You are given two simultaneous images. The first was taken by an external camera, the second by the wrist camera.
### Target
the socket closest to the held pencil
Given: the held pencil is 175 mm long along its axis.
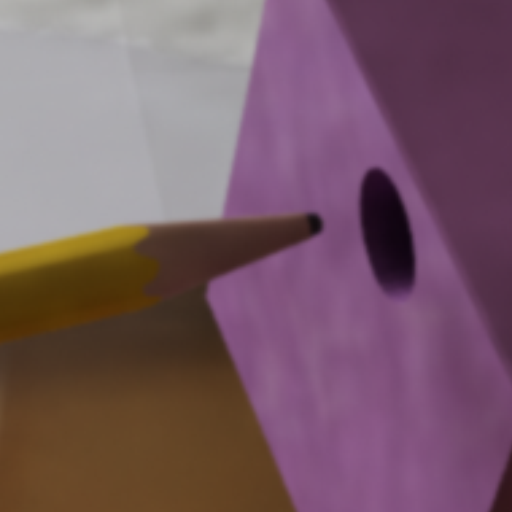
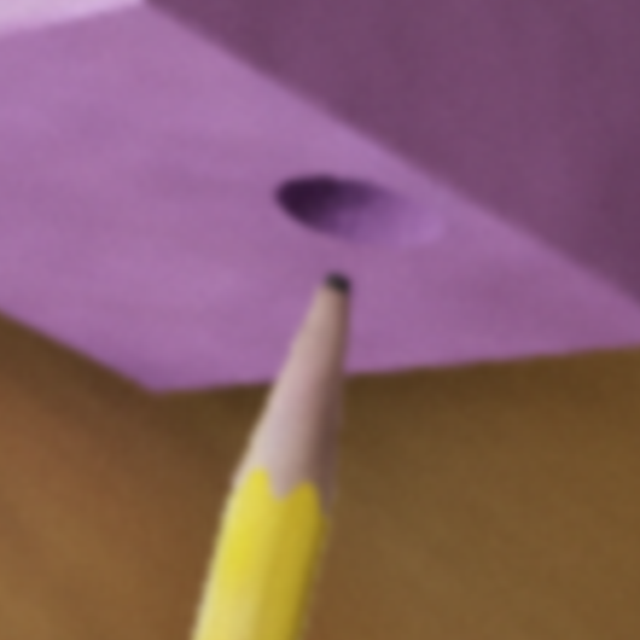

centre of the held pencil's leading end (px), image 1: (323, 222)
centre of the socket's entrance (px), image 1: (387, 236)
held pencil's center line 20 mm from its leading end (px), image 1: (101, 274)
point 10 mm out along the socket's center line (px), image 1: (280, 261)
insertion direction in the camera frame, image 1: [0.90, -0.18, 0.39]
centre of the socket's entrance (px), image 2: (359, 212)
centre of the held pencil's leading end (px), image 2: (340, 273)
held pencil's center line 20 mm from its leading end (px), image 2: (266, 547)
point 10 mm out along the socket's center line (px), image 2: (326, 344)
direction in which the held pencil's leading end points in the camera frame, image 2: [0.22, -0.90, 0.38]
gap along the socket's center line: 6 mm
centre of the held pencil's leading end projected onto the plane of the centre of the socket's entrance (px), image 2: (358, 200)
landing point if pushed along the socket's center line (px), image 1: (382, 208)
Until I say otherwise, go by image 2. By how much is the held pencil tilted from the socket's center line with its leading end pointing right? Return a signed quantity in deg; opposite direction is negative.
1
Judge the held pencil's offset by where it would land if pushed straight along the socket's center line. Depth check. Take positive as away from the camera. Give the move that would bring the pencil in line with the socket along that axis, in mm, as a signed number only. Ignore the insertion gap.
+2
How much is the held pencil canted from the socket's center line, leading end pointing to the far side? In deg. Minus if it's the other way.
-1
